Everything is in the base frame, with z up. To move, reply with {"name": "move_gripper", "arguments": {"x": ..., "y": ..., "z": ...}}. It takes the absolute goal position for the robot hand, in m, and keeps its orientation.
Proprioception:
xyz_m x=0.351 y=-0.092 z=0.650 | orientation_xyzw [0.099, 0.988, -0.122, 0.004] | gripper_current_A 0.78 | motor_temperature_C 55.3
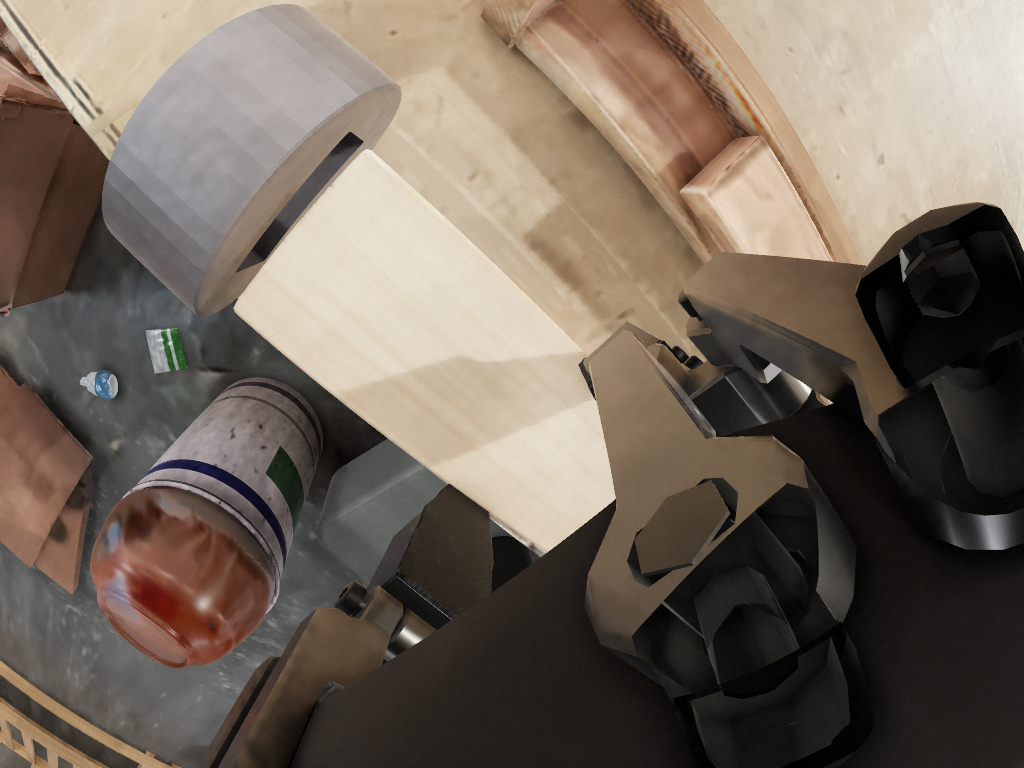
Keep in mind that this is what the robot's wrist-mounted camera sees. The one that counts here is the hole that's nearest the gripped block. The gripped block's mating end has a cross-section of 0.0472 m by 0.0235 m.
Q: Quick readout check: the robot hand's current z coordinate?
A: 0.650 m

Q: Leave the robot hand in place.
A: {"name": "move_gripper", "arguments": {"x": 0.351, "y": -0.092, "z": 0.650}}
